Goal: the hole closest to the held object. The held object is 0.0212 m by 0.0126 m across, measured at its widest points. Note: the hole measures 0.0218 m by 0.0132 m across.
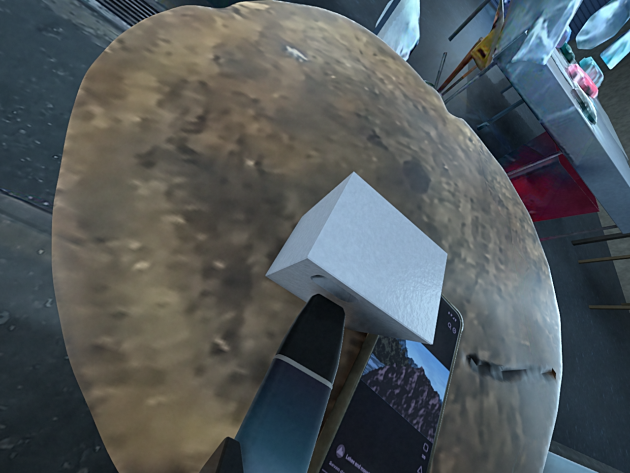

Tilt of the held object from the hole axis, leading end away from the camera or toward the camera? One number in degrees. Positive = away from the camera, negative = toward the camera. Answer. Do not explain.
11

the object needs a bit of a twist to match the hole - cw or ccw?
cw

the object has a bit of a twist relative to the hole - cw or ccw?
ccw

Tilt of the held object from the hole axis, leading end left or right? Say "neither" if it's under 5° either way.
neither

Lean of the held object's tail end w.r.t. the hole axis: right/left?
right

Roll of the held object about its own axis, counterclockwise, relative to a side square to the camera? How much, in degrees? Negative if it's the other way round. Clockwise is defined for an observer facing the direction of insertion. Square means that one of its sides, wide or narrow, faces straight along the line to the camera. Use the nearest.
-16

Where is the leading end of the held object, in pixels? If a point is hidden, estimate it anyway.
(329, 302)

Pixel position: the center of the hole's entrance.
(334, 289)

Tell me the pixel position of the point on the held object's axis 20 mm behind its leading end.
(310, 350)

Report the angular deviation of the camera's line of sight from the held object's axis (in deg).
65

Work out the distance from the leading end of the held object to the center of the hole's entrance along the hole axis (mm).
5

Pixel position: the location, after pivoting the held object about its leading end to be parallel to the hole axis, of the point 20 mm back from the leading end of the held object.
(308, 350)

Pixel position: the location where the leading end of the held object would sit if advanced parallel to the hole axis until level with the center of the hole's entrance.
(334, 291)
